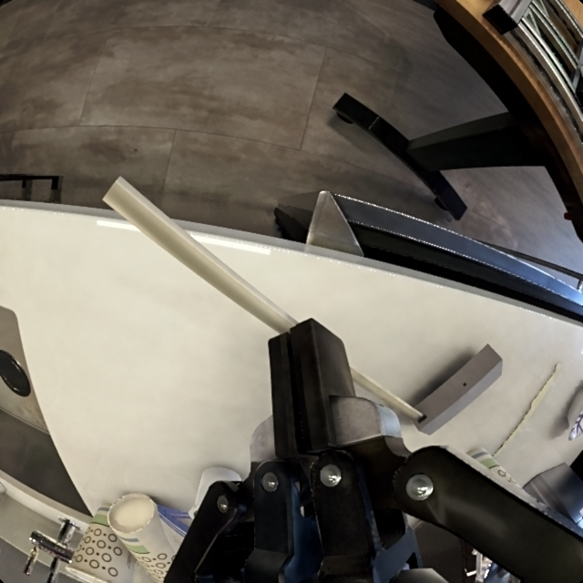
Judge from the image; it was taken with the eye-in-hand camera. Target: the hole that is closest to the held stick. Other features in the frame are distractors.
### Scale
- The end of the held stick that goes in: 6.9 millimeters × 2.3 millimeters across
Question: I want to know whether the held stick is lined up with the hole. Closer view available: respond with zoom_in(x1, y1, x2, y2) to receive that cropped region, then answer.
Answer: zoom_in(380, 370, 480, 470)
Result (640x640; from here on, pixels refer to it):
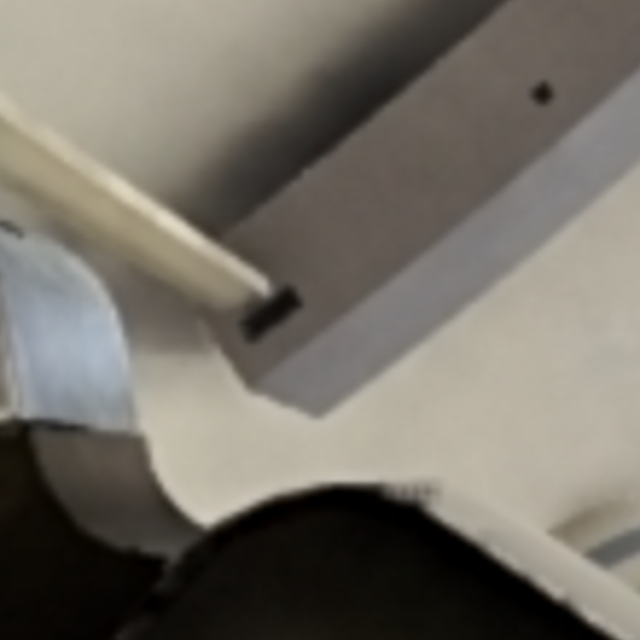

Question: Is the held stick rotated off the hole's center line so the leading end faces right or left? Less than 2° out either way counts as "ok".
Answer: ok

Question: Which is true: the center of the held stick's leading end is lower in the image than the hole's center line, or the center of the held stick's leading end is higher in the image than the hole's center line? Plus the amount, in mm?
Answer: 2.9 mm higher

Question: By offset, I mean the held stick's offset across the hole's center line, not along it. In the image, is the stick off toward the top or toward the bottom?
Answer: Top

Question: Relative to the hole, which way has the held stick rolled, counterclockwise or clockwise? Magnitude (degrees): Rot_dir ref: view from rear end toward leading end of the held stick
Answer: 21° clockwise

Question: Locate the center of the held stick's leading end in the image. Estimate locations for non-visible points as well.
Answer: x=242, y=295

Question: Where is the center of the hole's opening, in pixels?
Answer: x=270, y=314

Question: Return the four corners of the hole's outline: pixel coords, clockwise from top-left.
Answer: x=236, y=324, x=290, y=284, x=304, y=304, x=250, y=345

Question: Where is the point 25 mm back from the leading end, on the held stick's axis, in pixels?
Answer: x=188, y=258

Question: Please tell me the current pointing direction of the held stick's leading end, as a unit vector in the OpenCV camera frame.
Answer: [0.60, 0.52, 0.61]

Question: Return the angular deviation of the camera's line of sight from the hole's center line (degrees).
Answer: 16

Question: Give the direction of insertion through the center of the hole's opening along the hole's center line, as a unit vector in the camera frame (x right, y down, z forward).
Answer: [0.61, 0.51, 0.61]

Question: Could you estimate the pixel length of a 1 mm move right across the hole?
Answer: 8.4

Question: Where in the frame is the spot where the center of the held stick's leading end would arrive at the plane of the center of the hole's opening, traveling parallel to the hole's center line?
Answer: x=246, y=297

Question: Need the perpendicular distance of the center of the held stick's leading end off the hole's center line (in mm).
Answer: 3.8
